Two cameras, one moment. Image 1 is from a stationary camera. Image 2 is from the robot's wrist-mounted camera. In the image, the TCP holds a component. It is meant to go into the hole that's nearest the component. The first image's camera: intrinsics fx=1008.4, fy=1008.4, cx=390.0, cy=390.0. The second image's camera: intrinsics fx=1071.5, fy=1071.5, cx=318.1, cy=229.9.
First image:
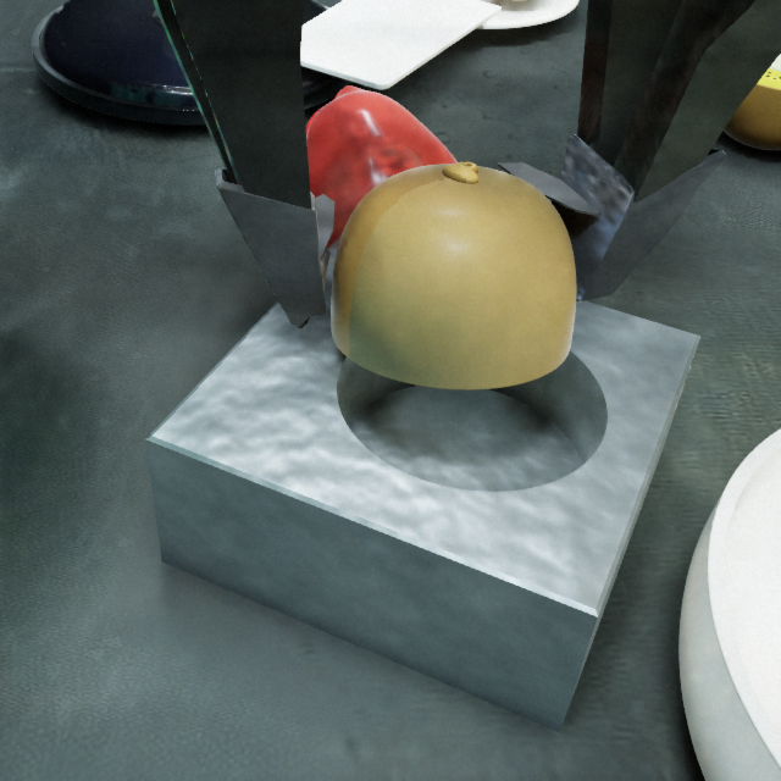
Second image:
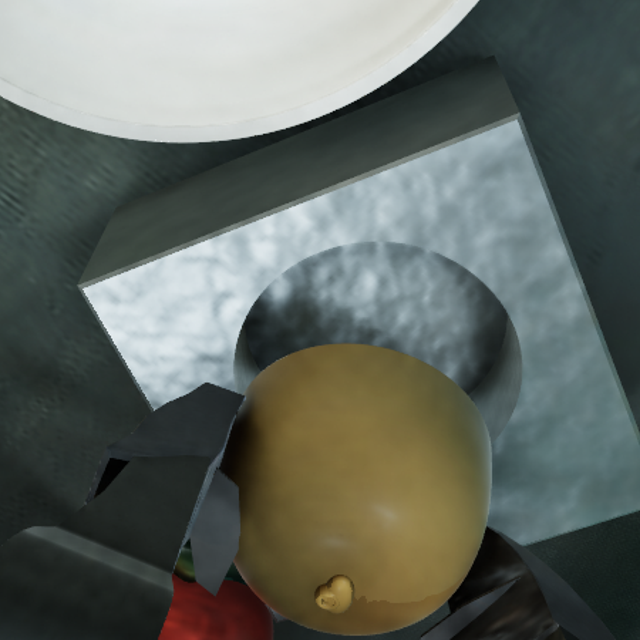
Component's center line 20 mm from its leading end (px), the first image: [457, 237]
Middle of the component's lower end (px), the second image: [358, 441]
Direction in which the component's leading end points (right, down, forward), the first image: [-0.03, 0.87, 0.50]
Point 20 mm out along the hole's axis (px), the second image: [377, 441]
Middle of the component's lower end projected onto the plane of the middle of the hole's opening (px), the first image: [448, 360]
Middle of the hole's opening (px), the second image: [375, 374]
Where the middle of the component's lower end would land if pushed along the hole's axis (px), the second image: [358, 420]
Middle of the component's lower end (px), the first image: [451, 334]
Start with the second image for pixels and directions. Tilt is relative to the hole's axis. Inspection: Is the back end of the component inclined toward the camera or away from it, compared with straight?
The back end is inclined 10° away from the camera.
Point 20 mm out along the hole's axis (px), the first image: [486, 308]
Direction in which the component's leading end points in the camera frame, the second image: [0.13, -0.56, 0.82]
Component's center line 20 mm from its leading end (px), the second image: [345, 531]
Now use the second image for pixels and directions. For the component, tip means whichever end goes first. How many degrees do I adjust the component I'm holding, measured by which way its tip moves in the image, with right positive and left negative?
-6°
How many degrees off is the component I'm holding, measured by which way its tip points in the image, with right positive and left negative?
6°
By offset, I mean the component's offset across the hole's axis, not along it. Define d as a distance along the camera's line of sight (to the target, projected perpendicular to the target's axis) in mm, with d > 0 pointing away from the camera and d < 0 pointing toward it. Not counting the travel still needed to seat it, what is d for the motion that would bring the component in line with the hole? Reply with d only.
-9.7
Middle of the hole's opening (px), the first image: [473, 392]
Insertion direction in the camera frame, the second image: [0.03, -0.42, 0.91]
